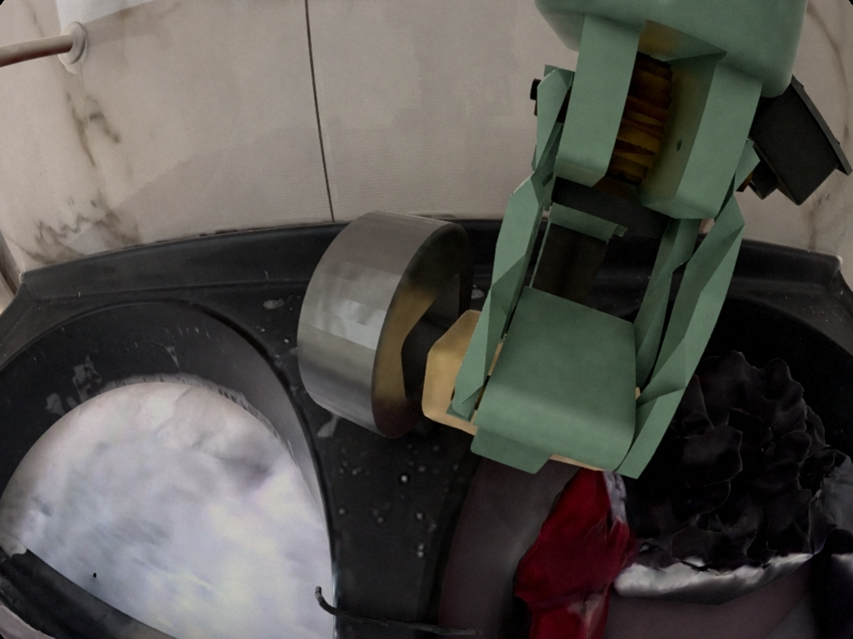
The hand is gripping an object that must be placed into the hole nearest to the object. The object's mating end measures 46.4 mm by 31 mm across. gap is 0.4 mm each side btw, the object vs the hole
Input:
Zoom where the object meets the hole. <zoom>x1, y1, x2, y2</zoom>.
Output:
<zoom>260, 190, 540, 470</zoom>
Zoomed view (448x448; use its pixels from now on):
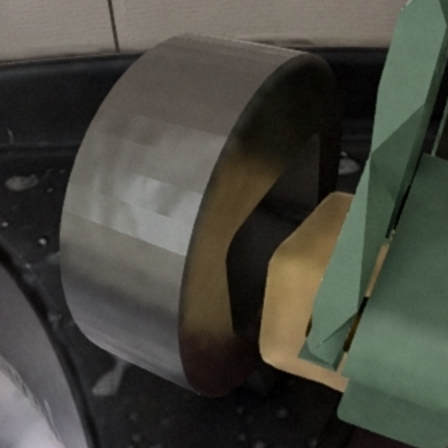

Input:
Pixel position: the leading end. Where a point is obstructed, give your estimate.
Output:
x=294, y=266

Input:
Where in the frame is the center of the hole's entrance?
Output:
x=279, y=231

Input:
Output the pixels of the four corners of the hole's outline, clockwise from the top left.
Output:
x=320, y=123, x=316, y=221, x=234, y=346, x=223, y=247

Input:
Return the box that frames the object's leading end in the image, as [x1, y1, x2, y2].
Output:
[252, 188, 328, 359]

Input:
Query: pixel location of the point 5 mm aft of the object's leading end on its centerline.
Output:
x=313, y=272

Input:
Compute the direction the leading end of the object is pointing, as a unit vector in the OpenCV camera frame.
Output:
[-0.92, -0.25, 0.32]

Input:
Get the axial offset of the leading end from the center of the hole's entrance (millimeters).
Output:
3.9

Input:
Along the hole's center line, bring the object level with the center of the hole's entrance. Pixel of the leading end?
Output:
x=279, y=261

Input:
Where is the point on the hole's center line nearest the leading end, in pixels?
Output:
x=294, y=236

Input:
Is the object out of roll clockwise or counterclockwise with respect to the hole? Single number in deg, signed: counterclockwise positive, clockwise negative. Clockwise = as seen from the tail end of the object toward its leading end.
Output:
-19

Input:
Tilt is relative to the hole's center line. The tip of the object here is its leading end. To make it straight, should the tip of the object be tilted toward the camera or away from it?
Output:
The tip should be tilted 2° away from the camera.

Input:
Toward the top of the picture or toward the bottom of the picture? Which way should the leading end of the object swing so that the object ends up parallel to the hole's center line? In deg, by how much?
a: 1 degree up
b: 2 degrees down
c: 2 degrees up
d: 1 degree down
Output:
c

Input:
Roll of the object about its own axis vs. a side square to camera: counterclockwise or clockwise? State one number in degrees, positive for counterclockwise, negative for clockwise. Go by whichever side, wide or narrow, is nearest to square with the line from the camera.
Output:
+30

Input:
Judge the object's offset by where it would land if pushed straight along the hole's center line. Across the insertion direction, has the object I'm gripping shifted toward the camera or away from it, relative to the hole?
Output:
It has shifted away from the camera.

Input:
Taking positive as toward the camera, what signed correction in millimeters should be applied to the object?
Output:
+7.3 mm

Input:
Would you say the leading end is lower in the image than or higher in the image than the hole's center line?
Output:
Lower
